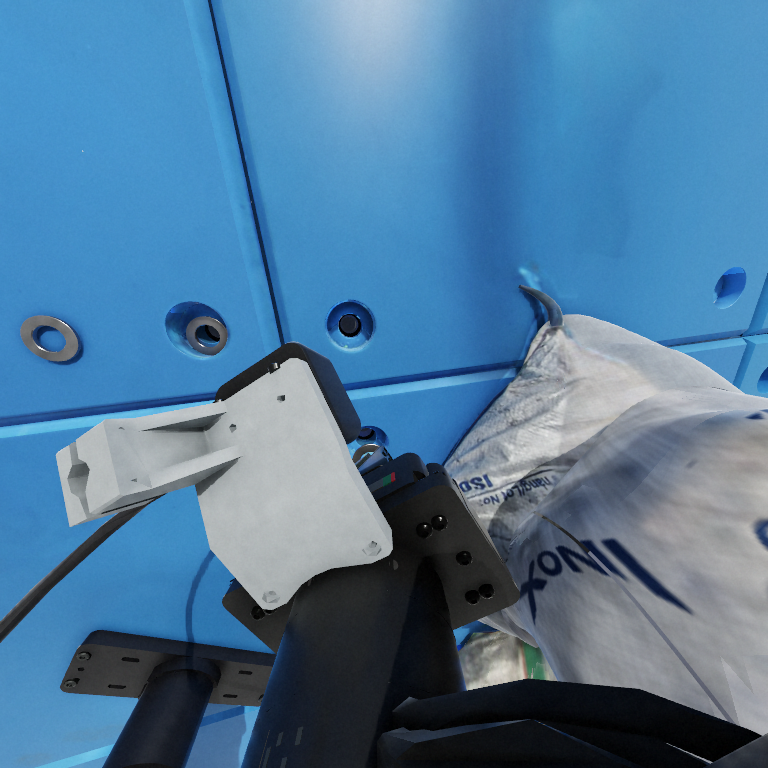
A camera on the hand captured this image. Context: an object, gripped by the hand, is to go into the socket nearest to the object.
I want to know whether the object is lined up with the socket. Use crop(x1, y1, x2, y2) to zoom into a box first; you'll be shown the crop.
crop(300, 410, 400, 510)
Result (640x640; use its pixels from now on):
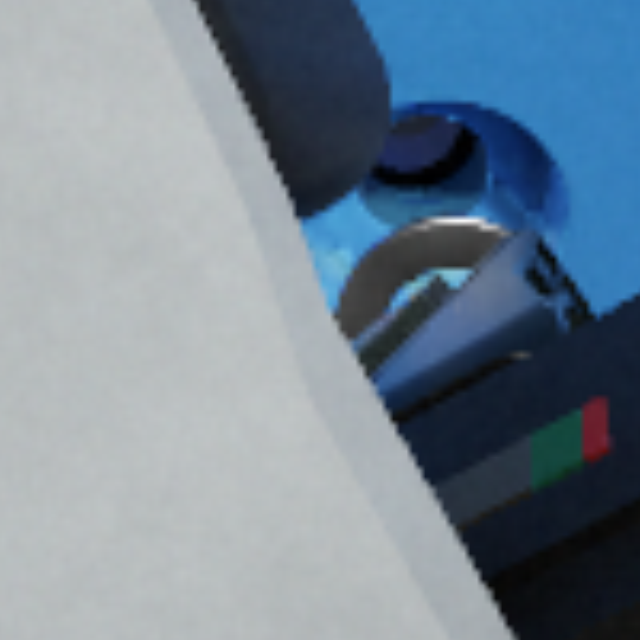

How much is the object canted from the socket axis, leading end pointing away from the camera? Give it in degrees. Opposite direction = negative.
10

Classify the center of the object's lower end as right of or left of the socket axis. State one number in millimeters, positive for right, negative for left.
-0.2

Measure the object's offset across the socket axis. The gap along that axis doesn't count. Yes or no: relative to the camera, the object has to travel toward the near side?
No

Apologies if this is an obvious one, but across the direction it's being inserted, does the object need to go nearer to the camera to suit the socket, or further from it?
further
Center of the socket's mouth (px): (433, 226)
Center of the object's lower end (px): (450, 325)
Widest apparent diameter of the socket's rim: 276 px
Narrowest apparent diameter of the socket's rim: 241 px
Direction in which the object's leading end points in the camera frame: [-0.09, -0.11, 0.99]
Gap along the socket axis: 27.3 mm
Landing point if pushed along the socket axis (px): (430, 216)
